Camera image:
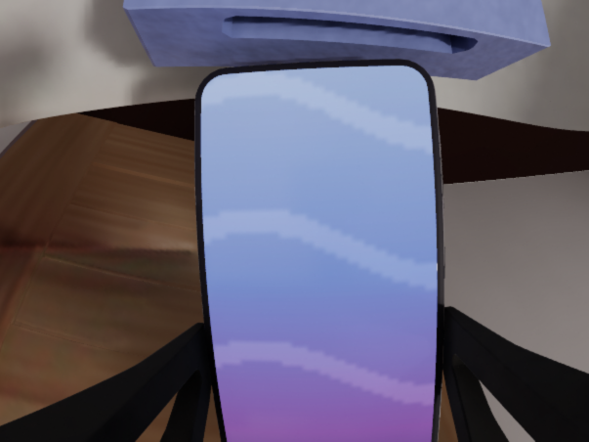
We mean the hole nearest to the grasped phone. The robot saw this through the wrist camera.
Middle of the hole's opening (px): (360, 34)
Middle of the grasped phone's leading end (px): (313, 62)
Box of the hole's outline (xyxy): [221, 15, 483, 54]
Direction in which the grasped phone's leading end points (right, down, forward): [-0.04, -1.00, 0.08]
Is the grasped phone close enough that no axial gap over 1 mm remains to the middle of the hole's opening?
No
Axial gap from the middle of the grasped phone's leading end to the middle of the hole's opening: 5.5 mm
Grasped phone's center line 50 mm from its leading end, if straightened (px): (319, 238)
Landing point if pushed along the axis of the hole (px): (313, 45)
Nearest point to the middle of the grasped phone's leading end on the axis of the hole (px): (361, 52)
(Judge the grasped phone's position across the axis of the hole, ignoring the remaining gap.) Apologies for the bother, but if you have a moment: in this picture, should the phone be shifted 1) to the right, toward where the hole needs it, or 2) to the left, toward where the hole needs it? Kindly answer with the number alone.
1
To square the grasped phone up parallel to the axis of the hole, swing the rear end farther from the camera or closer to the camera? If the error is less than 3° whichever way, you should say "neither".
neither
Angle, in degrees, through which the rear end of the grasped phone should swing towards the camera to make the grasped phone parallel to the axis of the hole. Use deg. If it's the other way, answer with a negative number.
0
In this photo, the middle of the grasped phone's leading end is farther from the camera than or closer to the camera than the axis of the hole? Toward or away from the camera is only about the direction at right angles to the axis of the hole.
Farther
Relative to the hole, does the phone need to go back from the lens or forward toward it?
Forward toward the lens, 6.9 mm.
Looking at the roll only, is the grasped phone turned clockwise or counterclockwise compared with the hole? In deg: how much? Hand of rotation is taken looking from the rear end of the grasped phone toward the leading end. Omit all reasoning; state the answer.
Counterclockwise, 15°
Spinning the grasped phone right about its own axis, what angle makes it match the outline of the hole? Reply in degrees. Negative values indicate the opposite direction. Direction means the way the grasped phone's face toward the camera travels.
+15
